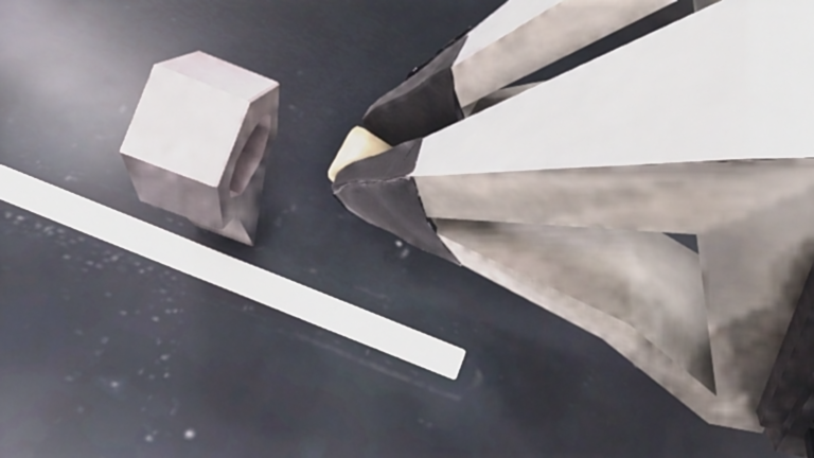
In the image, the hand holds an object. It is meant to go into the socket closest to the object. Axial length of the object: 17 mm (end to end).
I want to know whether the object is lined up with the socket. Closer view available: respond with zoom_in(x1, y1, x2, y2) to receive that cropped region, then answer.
zoom_in(150, 0, 410, 260)
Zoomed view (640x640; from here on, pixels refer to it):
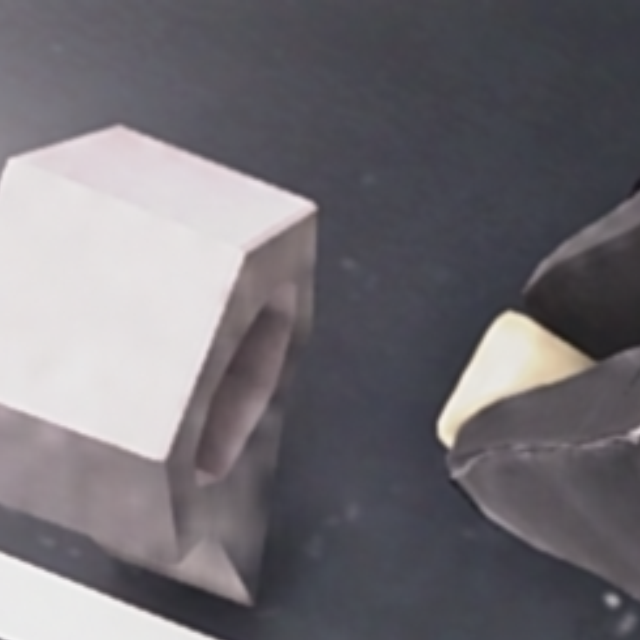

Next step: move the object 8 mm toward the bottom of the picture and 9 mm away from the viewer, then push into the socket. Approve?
No. That move goes the wrong way. Tilt the object's back end 10° toward the top of the picture and 9° toward the viewer, pivoting on its leading end. Shift the object 8 mm toward the bottom of the picture and 9 mm toward the viewer. Then slide it straight in.

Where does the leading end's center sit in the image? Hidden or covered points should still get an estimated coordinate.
(468, 369)

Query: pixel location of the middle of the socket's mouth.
(248, 385)

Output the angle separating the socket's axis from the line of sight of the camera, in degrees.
76

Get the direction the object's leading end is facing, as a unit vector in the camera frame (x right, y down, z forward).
[-0.83, -0.49, -0.25]

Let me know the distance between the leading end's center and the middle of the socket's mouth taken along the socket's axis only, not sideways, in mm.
16

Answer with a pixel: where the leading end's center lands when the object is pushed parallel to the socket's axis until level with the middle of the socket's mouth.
(304, 305)
